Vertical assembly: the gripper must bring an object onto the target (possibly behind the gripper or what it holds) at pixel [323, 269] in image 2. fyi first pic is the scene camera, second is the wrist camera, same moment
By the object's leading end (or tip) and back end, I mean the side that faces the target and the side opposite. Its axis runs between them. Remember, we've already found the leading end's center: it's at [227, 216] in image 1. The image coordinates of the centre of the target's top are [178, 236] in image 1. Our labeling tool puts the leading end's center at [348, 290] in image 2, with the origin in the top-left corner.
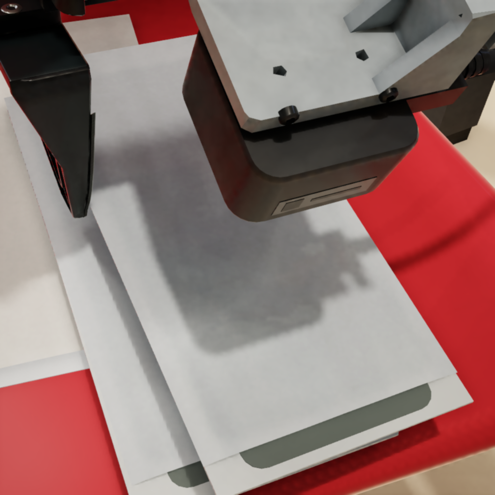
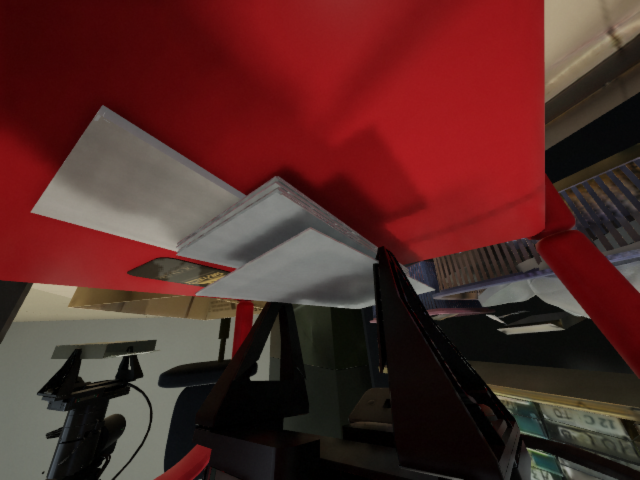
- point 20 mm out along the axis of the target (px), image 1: [177, 200]
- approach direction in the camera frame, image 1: [-0.06, 0.58, 0.81]
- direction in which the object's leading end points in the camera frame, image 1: [-0.14, 0.60, 0.79]
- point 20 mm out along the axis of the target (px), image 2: [325, 295]
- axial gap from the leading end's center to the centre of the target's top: 17 mm
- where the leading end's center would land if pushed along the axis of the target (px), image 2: [346, 267]
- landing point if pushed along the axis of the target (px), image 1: [225, 247]
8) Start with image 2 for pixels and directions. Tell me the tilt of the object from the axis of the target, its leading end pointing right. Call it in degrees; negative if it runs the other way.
-4.1
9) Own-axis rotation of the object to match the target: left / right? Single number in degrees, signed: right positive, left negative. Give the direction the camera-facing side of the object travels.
2.6
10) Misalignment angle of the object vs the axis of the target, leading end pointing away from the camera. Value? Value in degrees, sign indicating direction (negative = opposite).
2.4
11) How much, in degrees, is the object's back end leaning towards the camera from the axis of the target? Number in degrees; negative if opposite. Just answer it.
2.4
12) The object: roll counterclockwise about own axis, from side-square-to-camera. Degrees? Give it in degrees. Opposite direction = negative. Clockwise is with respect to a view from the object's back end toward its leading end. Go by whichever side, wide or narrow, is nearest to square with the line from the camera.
29.9
